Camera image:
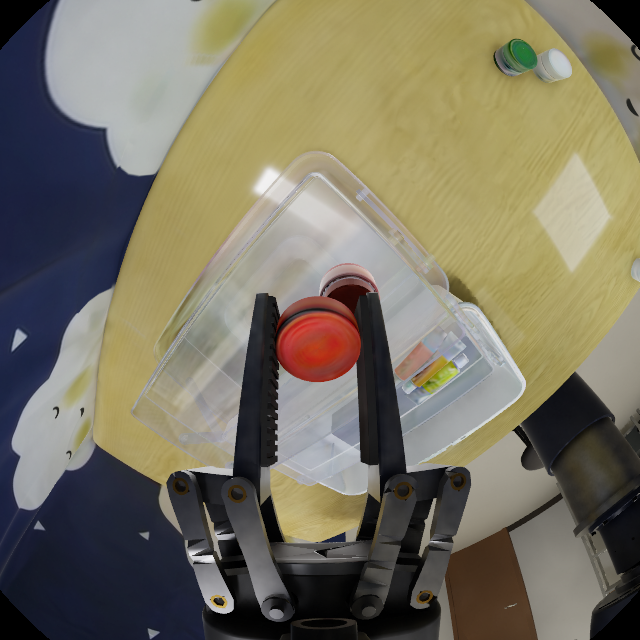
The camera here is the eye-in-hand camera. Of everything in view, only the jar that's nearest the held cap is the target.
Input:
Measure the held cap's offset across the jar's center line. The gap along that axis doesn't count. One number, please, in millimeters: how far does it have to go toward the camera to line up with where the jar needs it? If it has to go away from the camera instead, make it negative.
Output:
-2 mm
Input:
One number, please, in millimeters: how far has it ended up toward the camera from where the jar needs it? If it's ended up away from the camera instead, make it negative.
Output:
+2 mm
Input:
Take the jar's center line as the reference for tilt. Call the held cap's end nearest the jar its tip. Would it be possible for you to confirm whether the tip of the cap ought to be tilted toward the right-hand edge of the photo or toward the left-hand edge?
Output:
It ought to be tilted toward the right-hand edge.
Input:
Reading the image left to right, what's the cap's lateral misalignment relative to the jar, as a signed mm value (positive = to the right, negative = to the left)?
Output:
-15 mm
